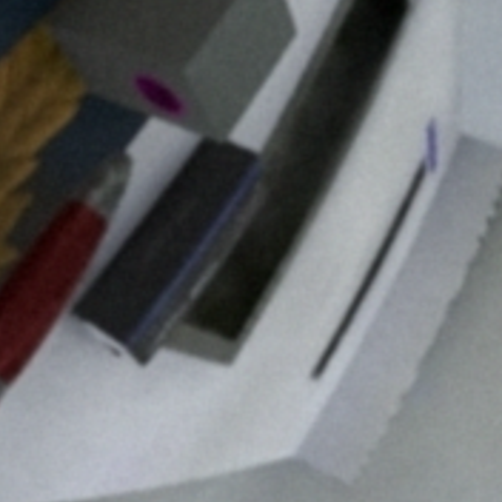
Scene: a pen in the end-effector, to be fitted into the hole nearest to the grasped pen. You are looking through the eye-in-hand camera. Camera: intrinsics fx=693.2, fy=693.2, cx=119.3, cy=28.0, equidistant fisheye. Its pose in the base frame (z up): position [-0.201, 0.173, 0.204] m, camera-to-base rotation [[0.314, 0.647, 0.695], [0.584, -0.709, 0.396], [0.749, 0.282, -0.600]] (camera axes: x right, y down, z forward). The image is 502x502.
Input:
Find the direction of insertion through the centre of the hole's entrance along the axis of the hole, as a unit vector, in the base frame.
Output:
[0.00, 1.00, 0.00]
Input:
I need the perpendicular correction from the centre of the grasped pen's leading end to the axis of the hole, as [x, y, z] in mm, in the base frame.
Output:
[-1.2, 0.0, -1.8]
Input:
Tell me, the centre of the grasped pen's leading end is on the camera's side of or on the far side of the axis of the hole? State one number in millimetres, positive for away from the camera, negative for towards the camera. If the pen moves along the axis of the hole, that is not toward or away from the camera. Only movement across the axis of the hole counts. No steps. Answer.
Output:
0.0
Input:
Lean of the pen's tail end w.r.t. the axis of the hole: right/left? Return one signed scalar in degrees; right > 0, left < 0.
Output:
+4
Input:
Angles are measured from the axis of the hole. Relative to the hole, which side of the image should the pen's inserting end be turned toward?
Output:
Right
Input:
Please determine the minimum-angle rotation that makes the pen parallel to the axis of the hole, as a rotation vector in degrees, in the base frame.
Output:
[8, 0, 5]
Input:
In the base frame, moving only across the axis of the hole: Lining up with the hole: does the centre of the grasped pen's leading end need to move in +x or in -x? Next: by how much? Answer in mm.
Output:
1.2 mm -x
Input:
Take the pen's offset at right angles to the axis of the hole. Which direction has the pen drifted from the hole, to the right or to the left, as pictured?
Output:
It has drifted to the right.
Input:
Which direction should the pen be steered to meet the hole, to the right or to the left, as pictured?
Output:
It should be steered to the left.
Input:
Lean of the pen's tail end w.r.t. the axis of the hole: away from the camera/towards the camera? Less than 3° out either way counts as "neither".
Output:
towards
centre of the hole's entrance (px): (158, 95)
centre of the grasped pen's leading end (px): (125, 156)
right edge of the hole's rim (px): (179, 111)
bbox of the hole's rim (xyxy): [137, 78, 180, 112]
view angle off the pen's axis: 66°
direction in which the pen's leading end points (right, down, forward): [0.50, -0.68, 0.54]
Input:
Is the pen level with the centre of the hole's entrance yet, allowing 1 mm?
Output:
no
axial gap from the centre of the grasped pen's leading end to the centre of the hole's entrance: 15.4 mm
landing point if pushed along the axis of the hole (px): (166, 101)
